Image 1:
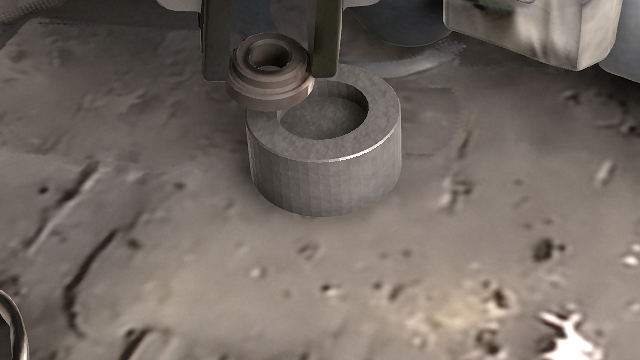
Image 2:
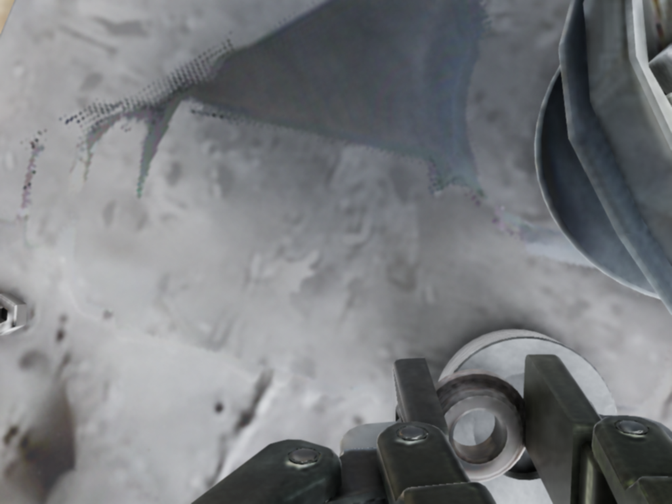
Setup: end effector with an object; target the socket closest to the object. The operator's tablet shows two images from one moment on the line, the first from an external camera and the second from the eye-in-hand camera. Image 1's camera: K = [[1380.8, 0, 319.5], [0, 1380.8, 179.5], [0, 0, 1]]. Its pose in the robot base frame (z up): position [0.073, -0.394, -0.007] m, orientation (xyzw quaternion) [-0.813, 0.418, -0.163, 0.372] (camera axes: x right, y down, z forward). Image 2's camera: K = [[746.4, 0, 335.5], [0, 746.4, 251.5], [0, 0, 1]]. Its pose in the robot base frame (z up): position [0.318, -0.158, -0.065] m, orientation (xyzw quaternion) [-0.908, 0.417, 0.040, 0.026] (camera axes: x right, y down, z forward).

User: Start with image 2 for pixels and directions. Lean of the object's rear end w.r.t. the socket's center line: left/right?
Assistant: Right
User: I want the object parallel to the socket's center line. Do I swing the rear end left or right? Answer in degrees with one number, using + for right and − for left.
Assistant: -5
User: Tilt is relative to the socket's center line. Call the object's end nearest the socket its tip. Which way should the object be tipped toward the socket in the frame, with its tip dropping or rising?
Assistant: dropping
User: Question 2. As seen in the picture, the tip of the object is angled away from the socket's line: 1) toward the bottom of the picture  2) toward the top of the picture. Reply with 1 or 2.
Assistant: 2
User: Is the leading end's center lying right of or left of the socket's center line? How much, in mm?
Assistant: 14.3 mm left
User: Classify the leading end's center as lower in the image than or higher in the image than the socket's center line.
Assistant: Higher
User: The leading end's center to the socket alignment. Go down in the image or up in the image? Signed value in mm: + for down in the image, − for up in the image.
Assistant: 2.9
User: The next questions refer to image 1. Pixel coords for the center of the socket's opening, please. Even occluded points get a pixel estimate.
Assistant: [322, 109]
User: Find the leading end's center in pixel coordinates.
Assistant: [268, 81]
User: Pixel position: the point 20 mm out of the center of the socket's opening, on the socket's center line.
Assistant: [319, 51]
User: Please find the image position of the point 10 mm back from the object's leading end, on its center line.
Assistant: [269, 54]
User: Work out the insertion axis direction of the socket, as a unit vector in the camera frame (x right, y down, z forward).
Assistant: [0.05, 0.74, 0.67]
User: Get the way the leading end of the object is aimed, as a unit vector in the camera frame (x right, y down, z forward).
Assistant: [-0.05, 0.68, 0.73]
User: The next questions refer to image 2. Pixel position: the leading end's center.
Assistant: [470, 421]
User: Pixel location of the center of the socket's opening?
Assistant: [526, 426]
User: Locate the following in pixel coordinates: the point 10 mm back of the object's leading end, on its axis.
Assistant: [478, 435]
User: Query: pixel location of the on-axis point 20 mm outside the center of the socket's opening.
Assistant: [541, 446]
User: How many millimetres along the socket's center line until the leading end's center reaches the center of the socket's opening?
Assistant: 9.1 mm
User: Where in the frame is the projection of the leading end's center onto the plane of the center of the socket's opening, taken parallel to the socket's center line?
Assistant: [467, 413]
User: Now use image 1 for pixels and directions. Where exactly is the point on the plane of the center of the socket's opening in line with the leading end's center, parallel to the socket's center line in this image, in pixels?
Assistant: [271, 107]
